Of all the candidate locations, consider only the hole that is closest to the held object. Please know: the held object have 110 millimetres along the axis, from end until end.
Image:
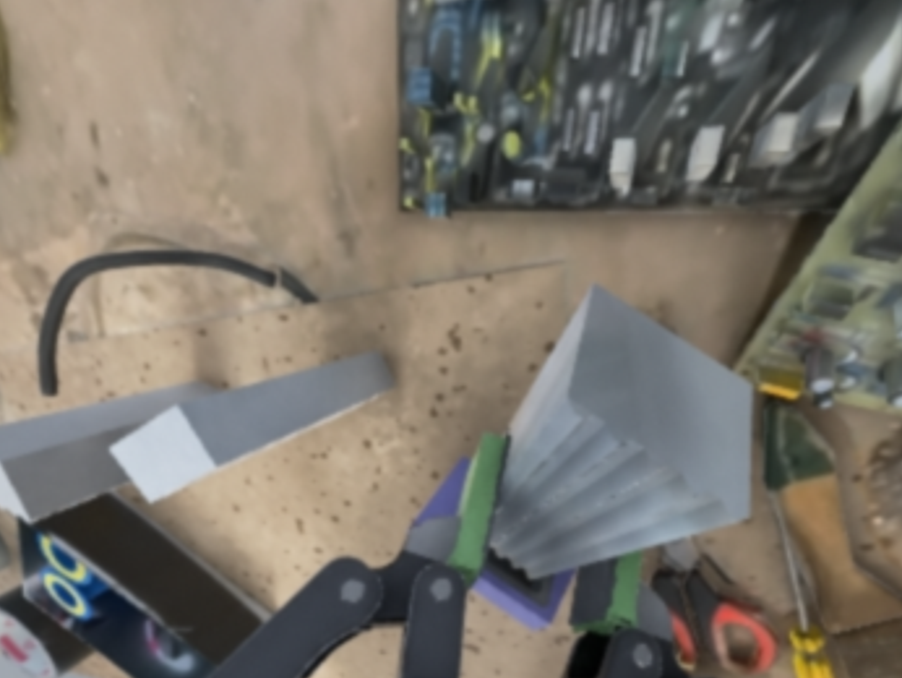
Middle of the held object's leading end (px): (507, 524)
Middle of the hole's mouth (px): (510, 538)
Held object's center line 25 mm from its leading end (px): (524, 509)
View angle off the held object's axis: 19°

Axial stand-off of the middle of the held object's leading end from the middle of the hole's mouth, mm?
Hard to tell at this size: roughly 4 to 23 mm. A closer look would help.
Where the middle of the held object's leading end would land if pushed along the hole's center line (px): (502, 529)
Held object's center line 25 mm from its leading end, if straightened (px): (525, 502)

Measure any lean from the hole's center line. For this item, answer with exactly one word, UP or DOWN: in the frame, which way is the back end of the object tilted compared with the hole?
DOWN

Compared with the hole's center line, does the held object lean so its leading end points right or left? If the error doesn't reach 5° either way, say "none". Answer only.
none

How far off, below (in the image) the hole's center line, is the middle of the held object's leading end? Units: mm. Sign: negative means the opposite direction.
-3.6

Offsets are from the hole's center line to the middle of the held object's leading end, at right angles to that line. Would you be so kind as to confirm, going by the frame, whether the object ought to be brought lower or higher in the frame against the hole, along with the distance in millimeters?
Lower, 3.6 mm
